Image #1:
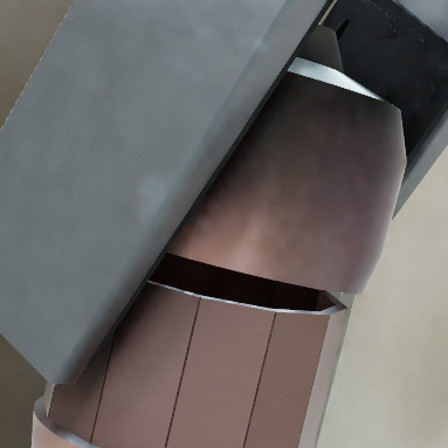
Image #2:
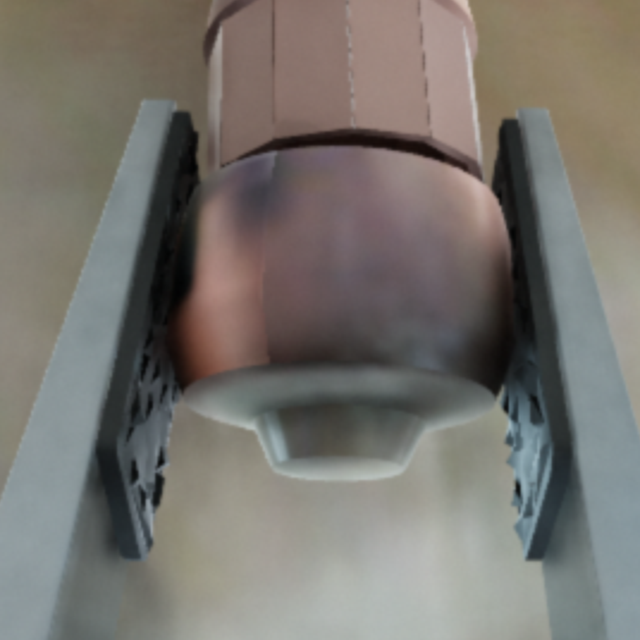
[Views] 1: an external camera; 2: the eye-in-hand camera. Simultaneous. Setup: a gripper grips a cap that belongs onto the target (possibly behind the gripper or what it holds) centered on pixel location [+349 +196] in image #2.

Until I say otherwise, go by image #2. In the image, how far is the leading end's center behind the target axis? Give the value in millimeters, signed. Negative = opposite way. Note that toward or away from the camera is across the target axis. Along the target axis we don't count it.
0
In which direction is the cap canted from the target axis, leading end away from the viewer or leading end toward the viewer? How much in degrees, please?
0°
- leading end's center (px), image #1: [216, 252]
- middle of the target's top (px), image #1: [211, 275]
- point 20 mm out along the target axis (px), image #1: [247, 120]
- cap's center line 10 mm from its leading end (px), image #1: [236, 175]
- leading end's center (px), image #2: [346, 218]
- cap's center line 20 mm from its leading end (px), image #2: [341, 376]
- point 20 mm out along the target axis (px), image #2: [356, 351]
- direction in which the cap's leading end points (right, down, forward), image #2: [0.00, -0.90, 0.43]
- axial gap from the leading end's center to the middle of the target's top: 3 mm
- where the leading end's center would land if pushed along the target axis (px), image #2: [345, 197]
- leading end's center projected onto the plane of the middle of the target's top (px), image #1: [211, 274]
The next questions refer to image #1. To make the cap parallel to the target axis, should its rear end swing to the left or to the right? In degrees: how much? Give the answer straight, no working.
2° left
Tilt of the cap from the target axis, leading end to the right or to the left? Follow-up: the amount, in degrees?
2° left
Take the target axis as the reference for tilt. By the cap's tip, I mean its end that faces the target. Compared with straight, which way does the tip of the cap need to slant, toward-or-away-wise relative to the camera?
Away from the camera
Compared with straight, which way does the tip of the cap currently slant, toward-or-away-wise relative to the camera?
Toward the camera
